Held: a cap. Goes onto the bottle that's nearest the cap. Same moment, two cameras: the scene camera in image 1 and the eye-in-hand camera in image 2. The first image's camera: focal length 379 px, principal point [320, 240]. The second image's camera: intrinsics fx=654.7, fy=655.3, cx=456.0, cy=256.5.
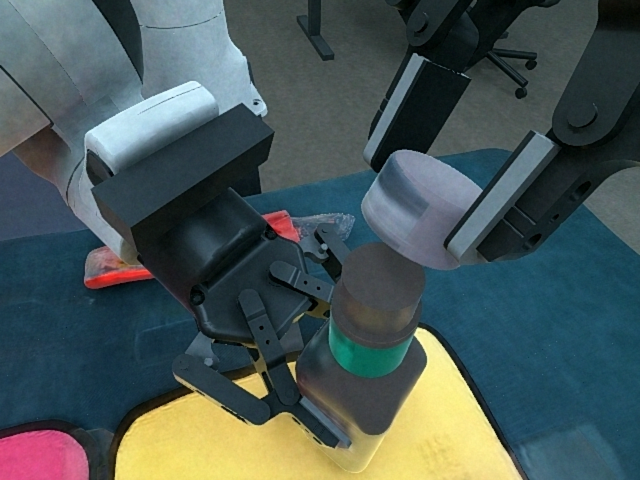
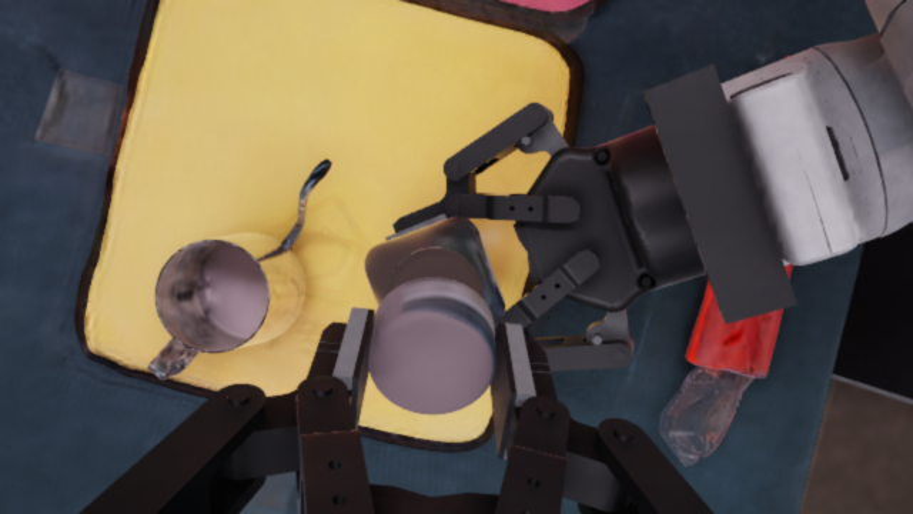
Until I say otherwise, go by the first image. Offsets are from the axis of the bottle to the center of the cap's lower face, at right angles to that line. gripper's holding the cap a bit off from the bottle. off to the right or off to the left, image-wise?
to the right
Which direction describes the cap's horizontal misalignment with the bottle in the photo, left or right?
Right
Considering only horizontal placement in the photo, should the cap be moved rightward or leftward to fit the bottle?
It should be moved leftward.
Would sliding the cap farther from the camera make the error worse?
Yes
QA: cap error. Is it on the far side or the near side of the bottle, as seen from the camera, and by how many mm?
Far side, 6.3 mm
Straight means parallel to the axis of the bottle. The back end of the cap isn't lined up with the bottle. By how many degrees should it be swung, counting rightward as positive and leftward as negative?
-16°
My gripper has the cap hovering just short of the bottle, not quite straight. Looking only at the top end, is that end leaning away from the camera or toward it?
Away from the camera.
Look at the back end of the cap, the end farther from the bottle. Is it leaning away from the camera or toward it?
Away
